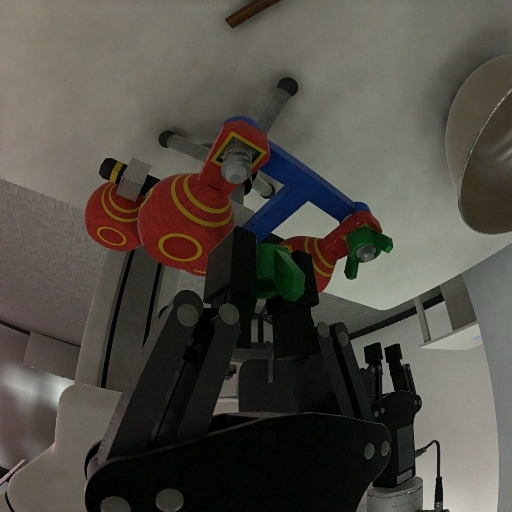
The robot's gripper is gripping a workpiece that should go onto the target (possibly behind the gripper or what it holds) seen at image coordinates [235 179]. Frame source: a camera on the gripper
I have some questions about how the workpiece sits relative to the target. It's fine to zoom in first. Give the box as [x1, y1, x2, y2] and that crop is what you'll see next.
[130, 110, 330, 310]
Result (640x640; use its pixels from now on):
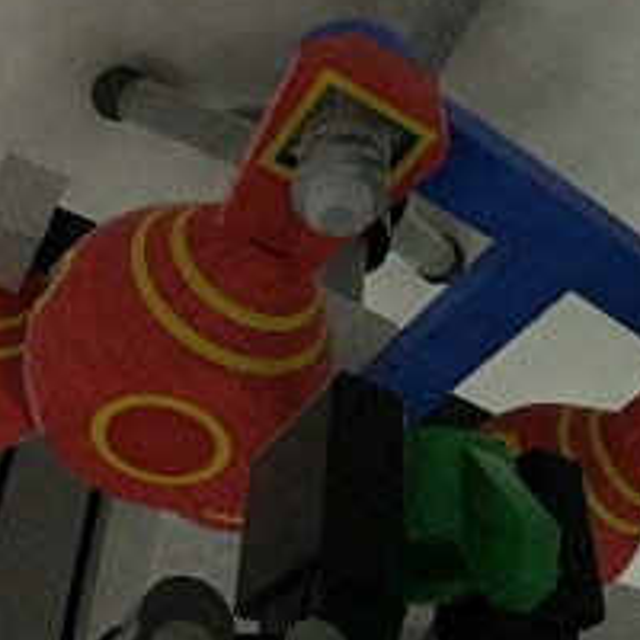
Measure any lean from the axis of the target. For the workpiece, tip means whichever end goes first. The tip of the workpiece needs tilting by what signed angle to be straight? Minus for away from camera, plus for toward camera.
-4.0°
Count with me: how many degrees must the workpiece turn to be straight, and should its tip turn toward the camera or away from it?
4.0 degrees, away from the camera.
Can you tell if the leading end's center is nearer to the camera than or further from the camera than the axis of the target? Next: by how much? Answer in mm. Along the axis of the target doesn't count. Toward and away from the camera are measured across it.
11.7 mm further
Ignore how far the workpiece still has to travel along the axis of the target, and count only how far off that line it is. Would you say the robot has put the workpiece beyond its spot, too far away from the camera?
Yes
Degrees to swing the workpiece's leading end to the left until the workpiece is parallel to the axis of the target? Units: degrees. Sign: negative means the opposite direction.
-0.8
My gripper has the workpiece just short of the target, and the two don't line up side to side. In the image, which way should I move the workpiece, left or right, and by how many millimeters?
Left, 10.0 mm
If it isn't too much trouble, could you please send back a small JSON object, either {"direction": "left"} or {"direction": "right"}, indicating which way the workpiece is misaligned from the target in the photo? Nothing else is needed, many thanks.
{"direction": "right"}
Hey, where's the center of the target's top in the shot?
[337, 221]
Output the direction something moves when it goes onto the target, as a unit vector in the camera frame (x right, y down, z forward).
[0.00, -0.83, 0.56]
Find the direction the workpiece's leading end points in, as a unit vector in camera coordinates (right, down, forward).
[-0.01, -0.87, 0.50]
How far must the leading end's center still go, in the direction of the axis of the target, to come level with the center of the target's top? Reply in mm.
24.5 mm
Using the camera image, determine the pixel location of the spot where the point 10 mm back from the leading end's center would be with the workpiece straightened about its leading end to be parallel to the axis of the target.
[428, 559]
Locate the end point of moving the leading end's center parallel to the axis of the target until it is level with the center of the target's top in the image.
[423, 299]
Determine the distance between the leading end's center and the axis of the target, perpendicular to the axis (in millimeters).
15.4
